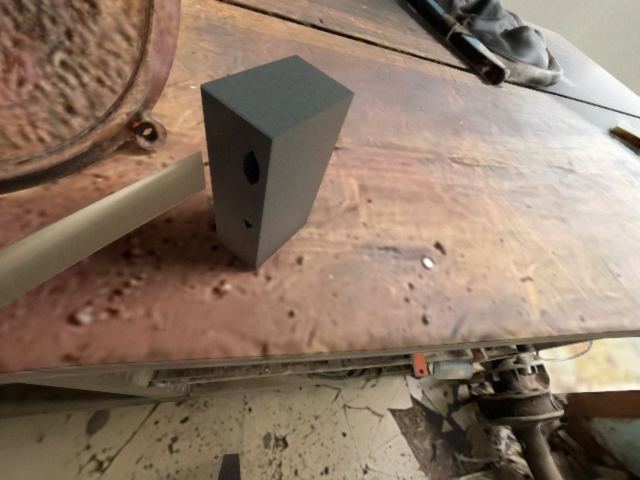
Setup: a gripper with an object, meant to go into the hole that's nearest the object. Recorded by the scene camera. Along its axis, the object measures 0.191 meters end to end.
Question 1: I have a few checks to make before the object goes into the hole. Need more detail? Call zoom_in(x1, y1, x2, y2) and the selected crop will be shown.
zoom_in(0, 0, 340, 340)
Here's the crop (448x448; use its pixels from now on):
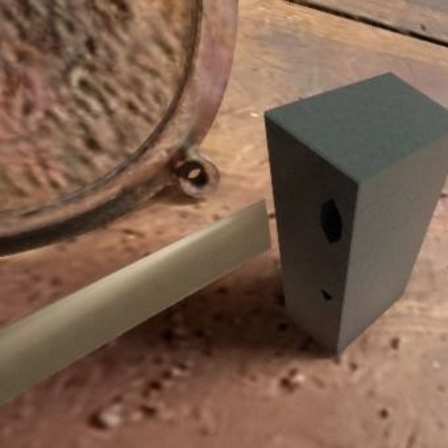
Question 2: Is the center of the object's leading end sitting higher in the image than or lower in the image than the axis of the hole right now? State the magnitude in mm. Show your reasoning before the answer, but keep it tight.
Leading end at (268,225), hole at (331,222)
Gap along the axis ≈ 12.7 mm
Pushed straight in, it lands at (316,199)
Its miss has a component of 27.8 px toward the top of the picture
Scale that way ≈ 4.89 px/mm
Offset = 27.8 / 4.89 = 5.7 mm
So: 5.7 mm higher
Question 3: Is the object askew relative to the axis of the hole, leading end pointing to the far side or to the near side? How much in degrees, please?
0 degrees
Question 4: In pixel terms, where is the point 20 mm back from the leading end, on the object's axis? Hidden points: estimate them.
(167,278)
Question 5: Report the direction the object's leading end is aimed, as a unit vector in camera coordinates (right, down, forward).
[0.58, -0.59, 0.57]
